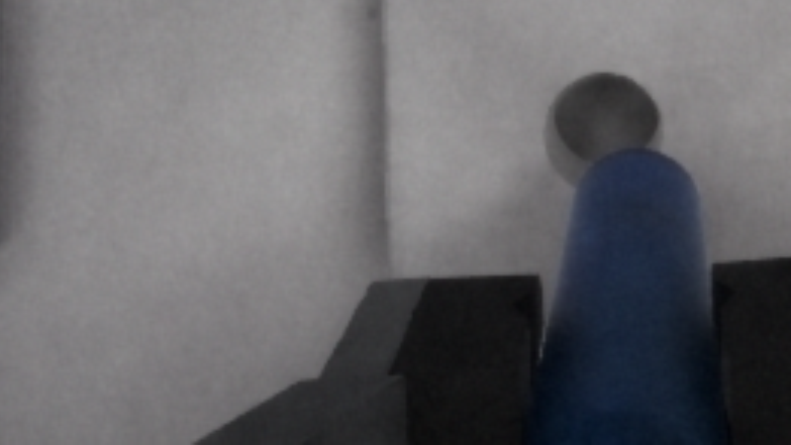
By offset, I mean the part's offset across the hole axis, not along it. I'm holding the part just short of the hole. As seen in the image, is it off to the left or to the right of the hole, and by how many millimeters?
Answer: To the right, 5.8 mm
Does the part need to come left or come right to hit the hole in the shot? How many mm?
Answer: Left, 5.8 mm
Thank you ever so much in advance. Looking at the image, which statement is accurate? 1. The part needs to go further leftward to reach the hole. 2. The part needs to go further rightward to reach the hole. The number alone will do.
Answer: 1
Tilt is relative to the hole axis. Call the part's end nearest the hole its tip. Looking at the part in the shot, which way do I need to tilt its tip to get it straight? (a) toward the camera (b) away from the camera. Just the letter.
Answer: b
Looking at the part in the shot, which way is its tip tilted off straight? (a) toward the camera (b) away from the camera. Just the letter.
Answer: a
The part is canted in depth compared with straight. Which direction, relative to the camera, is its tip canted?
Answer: Toward the camera
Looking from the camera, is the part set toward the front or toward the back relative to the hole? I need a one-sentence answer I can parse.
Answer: It is set toward the back.
